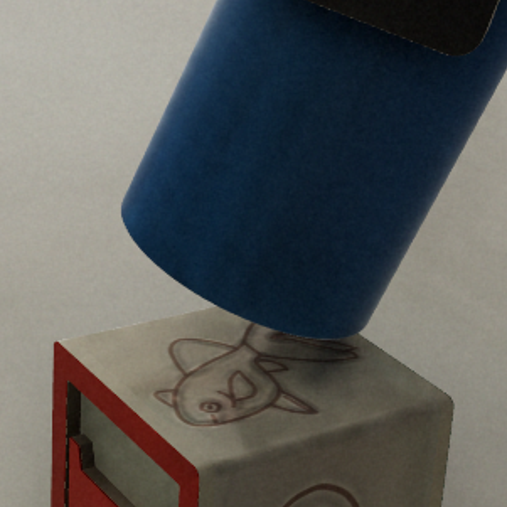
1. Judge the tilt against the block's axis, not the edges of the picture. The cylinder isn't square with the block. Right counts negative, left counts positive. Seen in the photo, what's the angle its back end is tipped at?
-22°

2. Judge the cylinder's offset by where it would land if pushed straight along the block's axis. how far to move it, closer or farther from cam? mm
closer, 9.8 mm

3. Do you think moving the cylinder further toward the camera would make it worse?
No

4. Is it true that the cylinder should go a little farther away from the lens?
No

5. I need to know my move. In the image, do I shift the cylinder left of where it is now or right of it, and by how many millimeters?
Right of it, 1.3 mm
